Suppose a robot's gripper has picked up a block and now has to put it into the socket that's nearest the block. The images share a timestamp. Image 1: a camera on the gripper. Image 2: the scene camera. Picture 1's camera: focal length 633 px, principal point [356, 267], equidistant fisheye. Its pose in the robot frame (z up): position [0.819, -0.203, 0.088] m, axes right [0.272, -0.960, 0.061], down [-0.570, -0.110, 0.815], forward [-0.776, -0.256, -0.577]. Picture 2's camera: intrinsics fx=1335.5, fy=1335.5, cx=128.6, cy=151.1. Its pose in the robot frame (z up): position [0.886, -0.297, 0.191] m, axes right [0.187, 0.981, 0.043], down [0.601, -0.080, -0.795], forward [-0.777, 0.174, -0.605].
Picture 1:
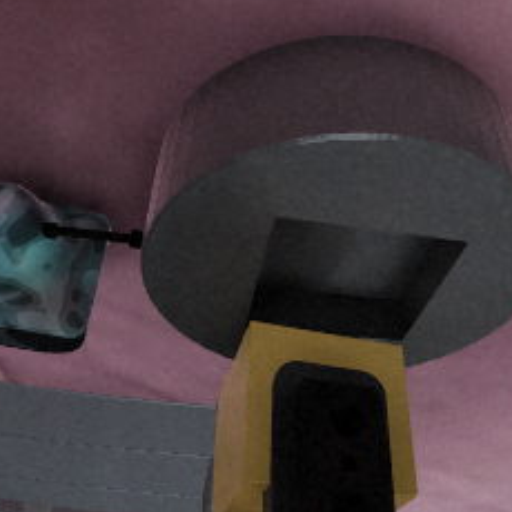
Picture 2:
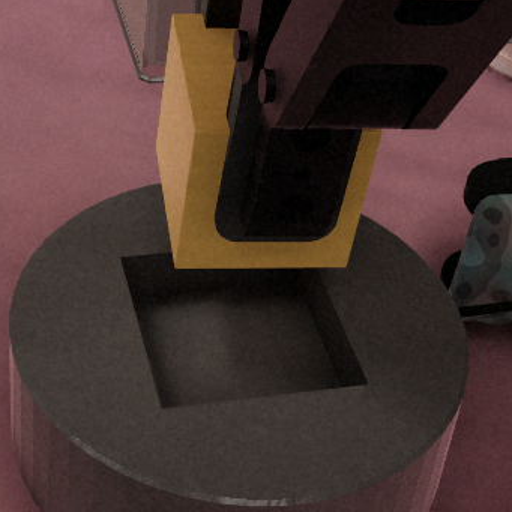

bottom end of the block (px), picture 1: [303, 374]
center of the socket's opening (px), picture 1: [347, 288]
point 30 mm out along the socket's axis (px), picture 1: [356, 423]
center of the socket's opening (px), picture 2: [238, 317]
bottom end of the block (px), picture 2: [247, 205]
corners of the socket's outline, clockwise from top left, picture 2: [120, 257], [304, 239], [368, 384], [161, 408]
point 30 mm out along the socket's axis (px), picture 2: [254, 193]
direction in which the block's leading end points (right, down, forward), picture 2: [-0.08, 0.75, 0.65]
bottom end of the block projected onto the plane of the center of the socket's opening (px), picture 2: [241, 248]
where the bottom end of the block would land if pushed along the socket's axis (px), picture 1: [303, 330]
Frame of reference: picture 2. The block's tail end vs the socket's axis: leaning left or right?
right
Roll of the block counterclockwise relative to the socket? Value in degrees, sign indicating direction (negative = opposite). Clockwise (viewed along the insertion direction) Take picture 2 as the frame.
-6
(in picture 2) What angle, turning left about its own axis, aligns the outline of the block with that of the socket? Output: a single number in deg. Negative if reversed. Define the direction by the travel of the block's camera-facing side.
-6
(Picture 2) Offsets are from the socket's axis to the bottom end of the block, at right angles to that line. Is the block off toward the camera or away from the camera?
away from the camera
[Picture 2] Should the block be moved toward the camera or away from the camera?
toward the camera
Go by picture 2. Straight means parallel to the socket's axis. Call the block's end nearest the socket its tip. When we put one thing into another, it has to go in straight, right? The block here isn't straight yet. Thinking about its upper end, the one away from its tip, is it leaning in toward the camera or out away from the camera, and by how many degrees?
In toward the camera, 3 degrees.
